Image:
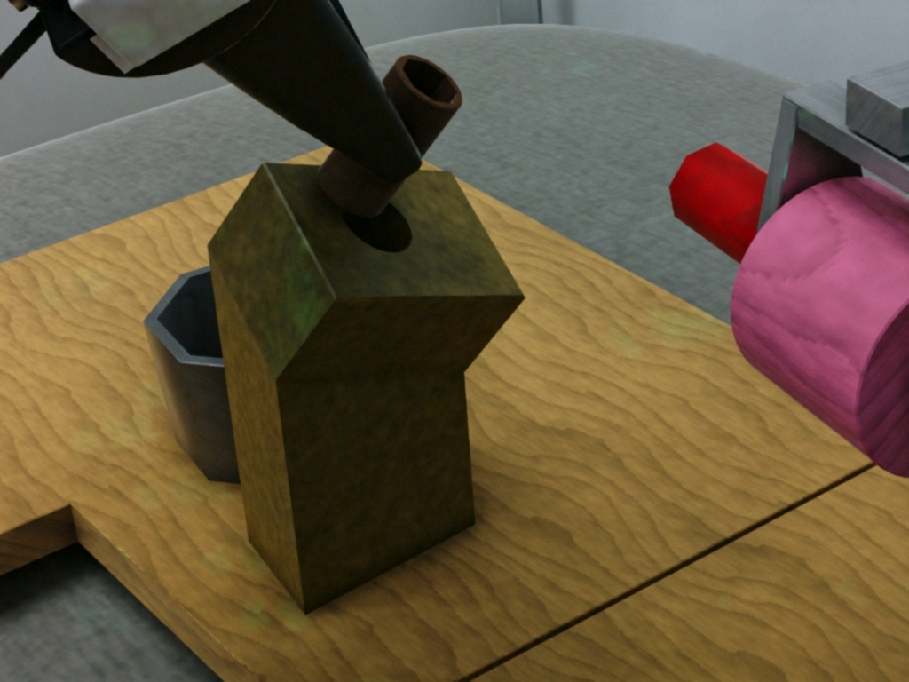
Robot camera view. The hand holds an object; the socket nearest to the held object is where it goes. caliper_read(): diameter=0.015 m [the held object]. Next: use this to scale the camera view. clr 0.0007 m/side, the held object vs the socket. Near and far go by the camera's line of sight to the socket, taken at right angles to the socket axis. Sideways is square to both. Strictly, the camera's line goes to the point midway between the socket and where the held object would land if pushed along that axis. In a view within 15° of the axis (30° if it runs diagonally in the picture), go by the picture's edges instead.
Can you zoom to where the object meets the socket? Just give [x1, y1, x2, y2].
[230, 80, 490, 340]
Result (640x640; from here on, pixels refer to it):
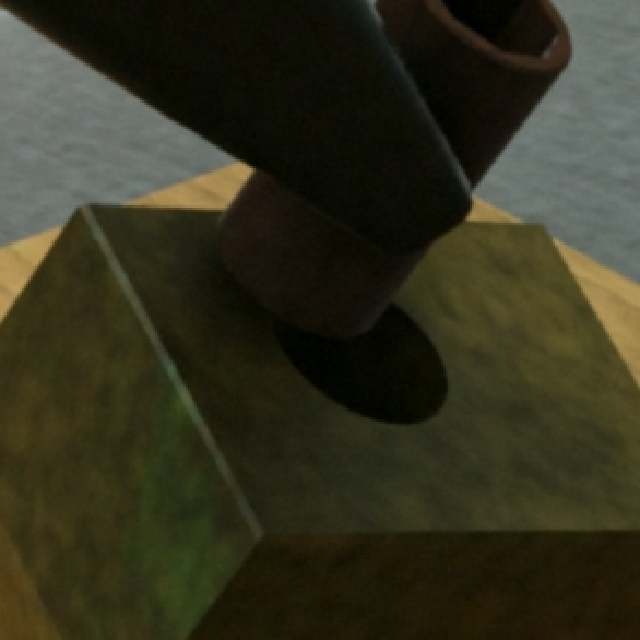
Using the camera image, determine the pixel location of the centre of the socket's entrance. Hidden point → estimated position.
(359, 348)
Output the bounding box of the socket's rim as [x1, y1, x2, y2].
[270, 272, 447, 424]
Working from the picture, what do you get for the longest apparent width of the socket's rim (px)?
204 px
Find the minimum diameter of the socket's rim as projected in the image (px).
115 px
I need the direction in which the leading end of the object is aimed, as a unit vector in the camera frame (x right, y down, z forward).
[-0.54, 0.66, 0.53]
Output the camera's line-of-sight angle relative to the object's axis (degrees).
59 degrees
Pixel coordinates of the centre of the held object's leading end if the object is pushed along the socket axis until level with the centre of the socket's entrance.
(281, 291)
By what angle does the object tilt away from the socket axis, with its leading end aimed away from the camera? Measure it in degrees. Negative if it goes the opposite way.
-4
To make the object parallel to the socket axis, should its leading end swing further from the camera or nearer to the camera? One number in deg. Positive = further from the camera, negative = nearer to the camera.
4
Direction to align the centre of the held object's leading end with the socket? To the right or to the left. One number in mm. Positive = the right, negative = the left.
8
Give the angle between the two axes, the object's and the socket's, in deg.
4 degrees
